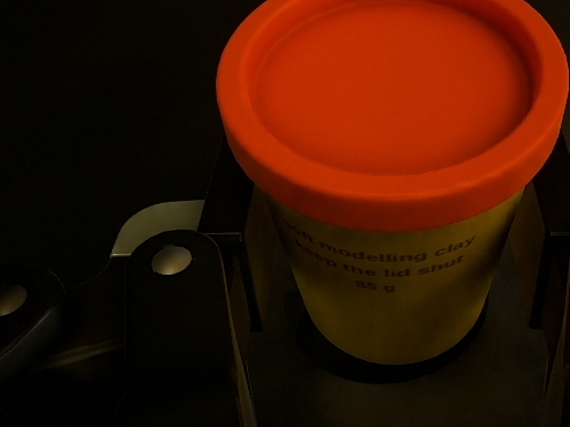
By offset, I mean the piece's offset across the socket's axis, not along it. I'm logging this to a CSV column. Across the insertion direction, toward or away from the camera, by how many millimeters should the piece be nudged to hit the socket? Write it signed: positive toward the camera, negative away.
-1
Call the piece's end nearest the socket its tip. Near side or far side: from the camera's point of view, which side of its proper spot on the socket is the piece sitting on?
Near side
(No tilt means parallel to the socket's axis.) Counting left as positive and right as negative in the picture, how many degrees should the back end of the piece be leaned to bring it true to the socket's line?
3°
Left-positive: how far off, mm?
-2 mm
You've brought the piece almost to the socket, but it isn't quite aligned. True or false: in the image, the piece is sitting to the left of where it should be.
False
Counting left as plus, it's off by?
-2 mm
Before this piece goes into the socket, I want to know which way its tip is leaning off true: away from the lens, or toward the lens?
Away from the lens
